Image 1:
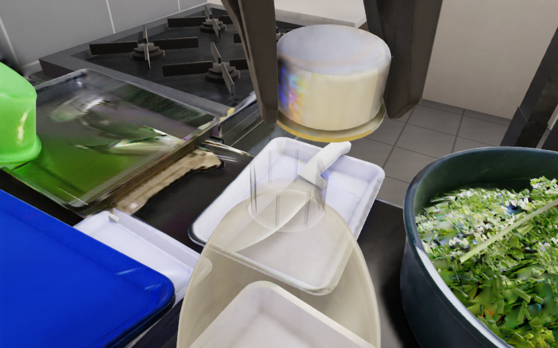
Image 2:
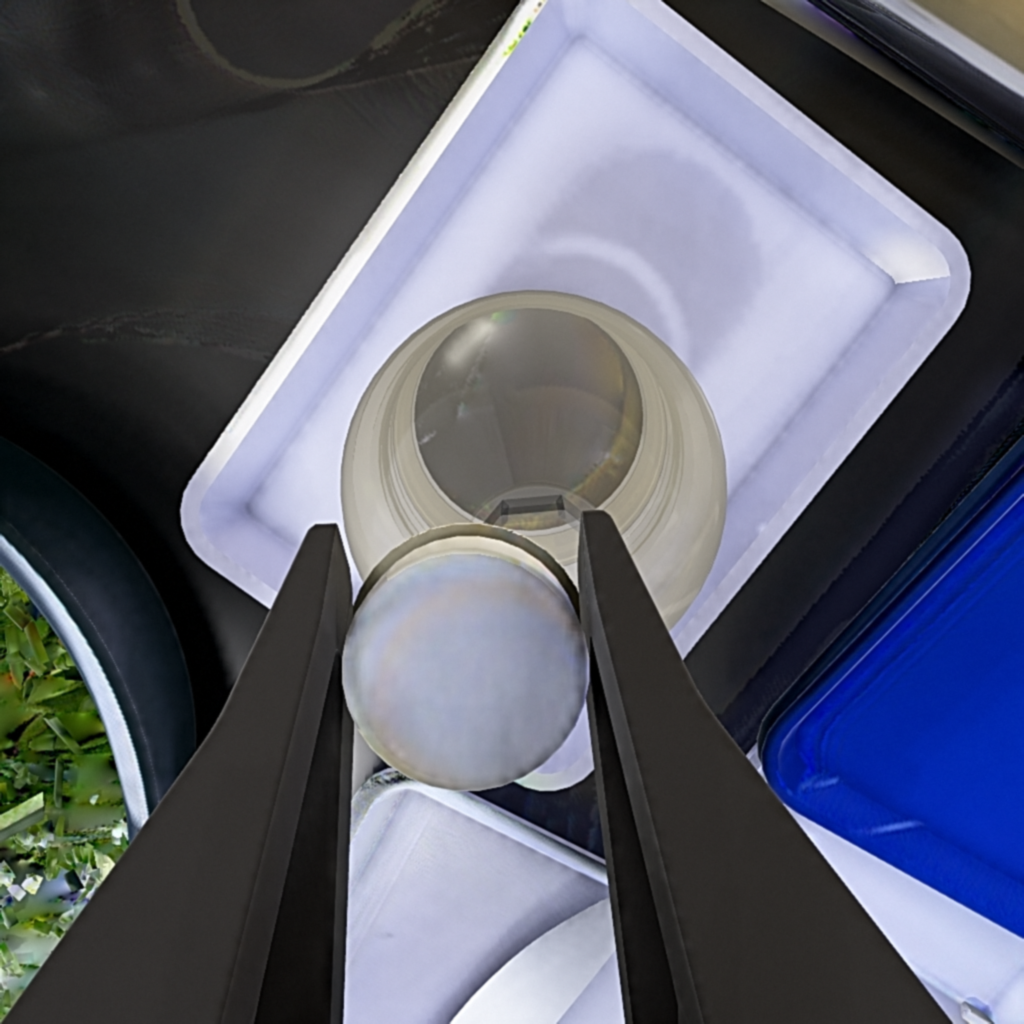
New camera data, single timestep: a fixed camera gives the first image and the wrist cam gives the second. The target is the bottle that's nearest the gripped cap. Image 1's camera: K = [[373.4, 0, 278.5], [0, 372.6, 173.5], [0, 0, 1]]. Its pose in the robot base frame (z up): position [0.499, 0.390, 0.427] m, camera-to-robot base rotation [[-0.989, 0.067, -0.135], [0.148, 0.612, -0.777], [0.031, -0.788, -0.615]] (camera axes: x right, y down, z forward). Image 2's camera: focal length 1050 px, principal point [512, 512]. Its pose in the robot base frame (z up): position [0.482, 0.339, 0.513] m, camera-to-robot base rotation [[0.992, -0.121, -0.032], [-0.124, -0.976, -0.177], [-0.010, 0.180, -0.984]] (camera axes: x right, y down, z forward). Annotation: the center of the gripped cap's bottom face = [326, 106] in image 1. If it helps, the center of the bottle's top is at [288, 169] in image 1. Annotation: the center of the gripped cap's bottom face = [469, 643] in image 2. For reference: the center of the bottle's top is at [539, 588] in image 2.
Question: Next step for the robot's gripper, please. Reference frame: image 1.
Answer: Tilt the gripped cap's rear end 6° to the far side, pivoting on its leading end. Move the gripped cap 9 mm left and 3 mm to the near side. Then push it straight on.
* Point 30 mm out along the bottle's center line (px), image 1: [293, 80]
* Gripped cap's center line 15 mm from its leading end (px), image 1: [331, 57]
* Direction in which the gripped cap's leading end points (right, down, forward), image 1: [-0.01, 0.72, 0.70]
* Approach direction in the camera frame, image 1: [-0.03, 0.79, 0.61]
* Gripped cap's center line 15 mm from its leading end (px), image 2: [466, 667]
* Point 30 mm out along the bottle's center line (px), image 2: [543, 647]
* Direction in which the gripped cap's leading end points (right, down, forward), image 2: [-0.02, -0.07, 1.00]
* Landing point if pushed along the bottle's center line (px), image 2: [475, 601]
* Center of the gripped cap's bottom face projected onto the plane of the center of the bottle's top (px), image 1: [318, 166]
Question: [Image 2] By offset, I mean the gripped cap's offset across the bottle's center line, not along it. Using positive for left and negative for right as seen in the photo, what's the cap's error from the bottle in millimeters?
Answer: +10 mm
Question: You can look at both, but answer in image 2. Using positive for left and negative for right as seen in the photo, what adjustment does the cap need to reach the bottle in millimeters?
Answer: -10 mm
